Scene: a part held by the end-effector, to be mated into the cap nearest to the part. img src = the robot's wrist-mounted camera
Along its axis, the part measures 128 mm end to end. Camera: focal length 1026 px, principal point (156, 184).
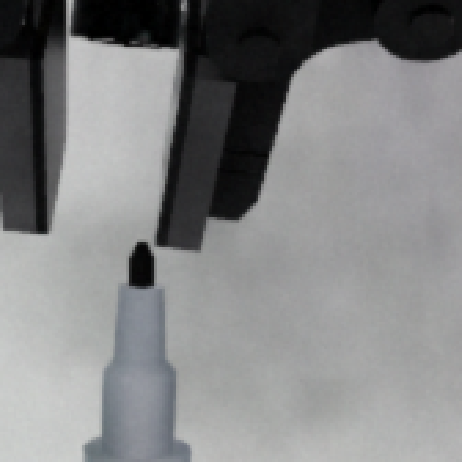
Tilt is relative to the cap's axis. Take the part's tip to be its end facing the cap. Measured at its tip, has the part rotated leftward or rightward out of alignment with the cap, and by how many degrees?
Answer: Leftward, 5°
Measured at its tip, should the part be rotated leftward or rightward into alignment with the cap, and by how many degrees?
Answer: Rightward, 5°
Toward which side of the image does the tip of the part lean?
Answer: Left
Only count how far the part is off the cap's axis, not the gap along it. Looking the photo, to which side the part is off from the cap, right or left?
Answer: Right
